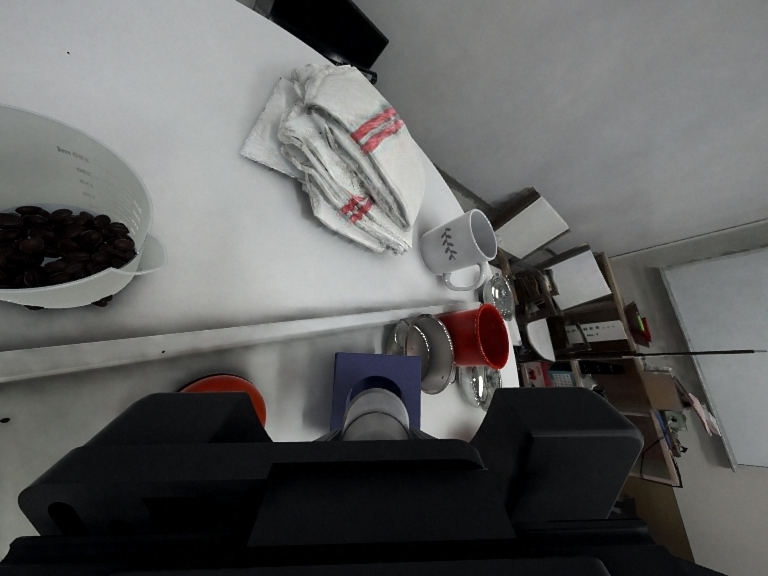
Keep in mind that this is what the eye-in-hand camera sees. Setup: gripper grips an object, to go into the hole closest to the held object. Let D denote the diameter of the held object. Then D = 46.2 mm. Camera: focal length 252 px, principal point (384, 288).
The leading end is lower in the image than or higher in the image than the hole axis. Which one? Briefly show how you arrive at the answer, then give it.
Leading end at (376, 422), hole at (375, 407)
Gap along the axis ≈ 32.4 mm
Pushed straight in, it lands at (376, 412)
Its miss has a component of 4.8 px toward the bottom of the picture
Scale that way ≈ 1.31 px/mm
Offset = 4.8 / 1.31 = 3.7 mm
Final answer: Lower
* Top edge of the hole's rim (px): (376, 375)
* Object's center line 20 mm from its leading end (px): (376, 431)
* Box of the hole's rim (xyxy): [345, 375, 405, 441]
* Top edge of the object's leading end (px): (376, 387)
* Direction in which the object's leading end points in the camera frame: [-0.03, 0.24, 0.97]
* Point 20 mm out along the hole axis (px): (375, 412)
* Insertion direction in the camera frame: [-0.03, 0.25, 0.97]
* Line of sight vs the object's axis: 14 degrees
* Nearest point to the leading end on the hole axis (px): (375, 416)
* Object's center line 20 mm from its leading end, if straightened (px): (376, 431)
